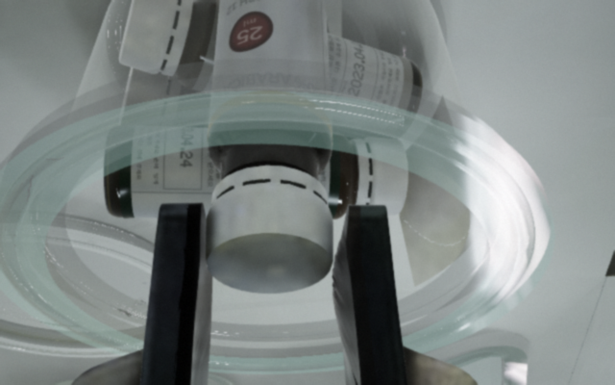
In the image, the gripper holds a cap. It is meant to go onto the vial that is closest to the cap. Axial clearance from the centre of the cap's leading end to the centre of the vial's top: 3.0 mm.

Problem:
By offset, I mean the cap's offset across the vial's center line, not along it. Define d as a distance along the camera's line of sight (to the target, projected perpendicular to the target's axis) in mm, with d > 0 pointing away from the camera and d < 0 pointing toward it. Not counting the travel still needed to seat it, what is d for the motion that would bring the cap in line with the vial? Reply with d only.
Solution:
1.6
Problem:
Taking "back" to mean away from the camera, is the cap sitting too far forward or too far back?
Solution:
too far forward
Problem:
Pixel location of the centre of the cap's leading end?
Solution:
(270, 200)
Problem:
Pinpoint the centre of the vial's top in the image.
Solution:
(269, 191)
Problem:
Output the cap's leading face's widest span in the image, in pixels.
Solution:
115 px
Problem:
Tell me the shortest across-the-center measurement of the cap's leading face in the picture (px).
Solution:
65 px
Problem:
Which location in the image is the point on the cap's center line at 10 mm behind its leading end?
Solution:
(269, 248)
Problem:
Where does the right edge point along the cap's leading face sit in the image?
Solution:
(327, 200)
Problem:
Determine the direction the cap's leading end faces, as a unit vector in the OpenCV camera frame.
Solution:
[-0.03, -0.82, 0.58]
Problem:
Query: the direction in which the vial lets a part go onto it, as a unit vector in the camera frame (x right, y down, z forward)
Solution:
[-0.02, -0.82, 0.57]
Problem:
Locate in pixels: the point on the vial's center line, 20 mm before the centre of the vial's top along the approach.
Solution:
(267, 290)
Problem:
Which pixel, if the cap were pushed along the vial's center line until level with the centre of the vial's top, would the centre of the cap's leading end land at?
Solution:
(270, 186)
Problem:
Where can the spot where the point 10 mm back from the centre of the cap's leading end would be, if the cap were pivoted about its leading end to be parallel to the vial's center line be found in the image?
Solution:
(269, 248)
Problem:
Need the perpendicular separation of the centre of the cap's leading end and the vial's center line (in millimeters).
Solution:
1.6 mm
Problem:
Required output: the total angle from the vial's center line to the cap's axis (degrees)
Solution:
1°
